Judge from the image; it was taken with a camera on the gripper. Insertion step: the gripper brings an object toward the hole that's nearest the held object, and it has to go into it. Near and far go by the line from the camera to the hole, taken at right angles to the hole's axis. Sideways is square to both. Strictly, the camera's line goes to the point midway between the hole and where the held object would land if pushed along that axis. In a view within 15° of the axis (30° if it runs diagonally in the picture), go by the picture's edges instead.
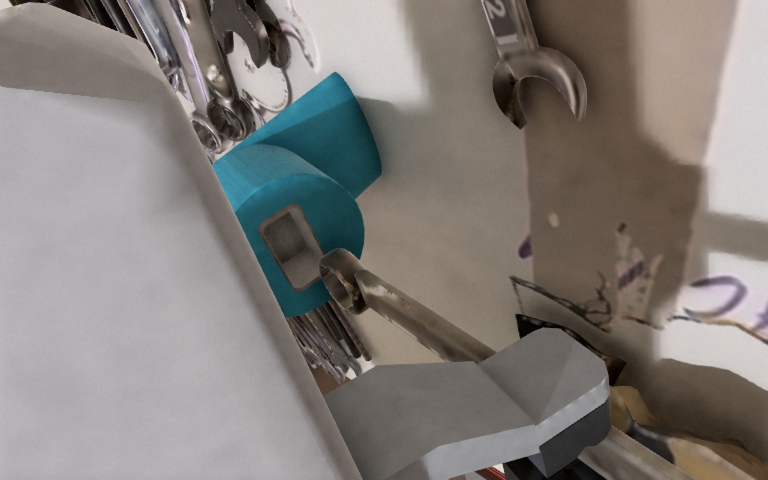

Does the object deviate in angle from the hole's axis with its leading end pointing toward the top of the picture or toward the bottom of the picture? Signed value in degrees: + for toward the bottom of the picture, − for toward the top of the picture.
7
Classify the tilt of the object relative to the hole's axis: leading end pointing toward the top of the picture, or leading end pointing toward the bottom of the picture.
Down
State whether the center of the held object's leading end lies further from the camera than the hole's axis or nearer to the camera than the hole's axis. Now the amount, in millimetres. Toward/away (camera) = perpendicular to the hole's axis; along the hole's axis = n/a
14 mm further
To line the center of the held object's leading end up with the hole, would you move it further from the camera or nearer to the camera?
Nearer
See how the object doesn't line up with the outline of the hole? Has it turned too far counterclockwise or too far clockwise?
clockwise
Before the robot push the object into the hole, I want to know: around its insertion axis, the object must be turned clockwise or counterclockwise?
Counterclockwise
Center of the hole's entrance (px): [296, 249]
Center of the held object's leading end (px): [329, 270]
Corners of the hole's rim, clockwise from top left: [258, 228], [296, 204], [330, 268], [295, 291]
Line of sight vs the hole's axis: 33 degrees
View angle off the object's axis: 37 degrees
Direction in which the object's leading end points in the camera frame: [-0.58, -0.28, 0.77]
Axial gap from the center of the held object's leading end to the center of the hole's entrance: 2 mm
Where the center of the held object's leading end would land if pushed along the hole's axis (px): [326, 267]
